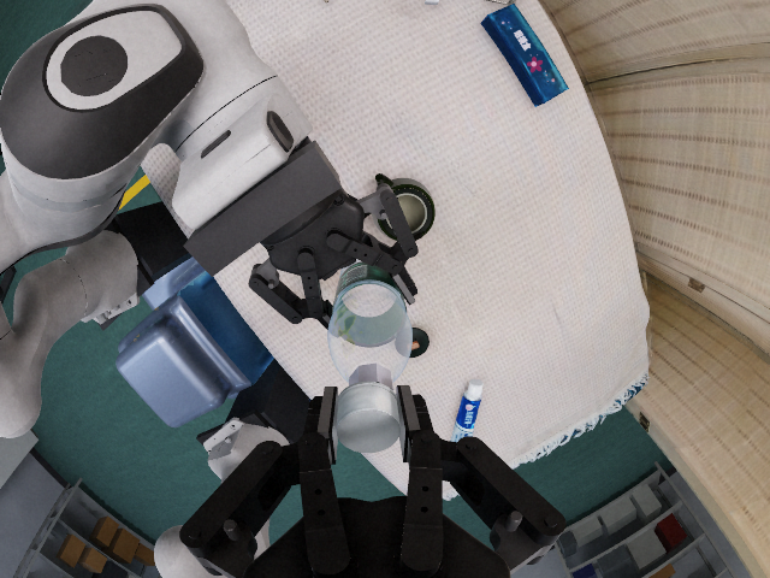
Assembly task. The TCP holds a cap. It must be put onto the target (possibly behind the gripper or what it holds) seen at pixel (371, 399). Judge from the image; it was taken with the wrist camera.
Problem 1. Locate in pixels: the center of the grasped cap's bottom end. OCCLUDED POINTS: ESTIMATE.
[367, 405]
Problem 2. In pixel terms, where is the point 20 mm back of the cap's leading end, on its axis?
[368, 431]
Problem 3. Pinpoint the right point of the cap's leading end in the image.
[398, 404]
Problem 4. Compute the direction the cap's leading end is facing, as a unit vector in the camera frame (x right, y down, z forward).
[-0.06, -0.37, 0.93]
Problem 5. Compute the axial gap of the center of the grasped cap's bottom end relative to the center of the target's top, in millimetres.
6.5 mm
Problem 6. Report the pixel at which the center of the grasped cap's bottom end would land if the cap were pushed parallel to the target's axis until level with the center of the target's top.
[367, 398]
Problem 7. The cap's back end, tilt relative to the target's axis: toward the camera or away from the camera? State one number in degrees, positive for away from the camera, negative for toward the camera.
0
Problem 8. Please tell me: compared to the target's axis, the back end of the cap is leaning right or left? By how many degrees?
0°
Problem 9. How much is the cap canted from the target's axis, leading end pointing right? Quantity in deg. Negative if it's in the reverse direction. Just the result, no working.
0
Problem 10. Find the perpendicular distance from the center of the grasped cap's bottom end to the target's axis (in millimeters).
3.0 mm
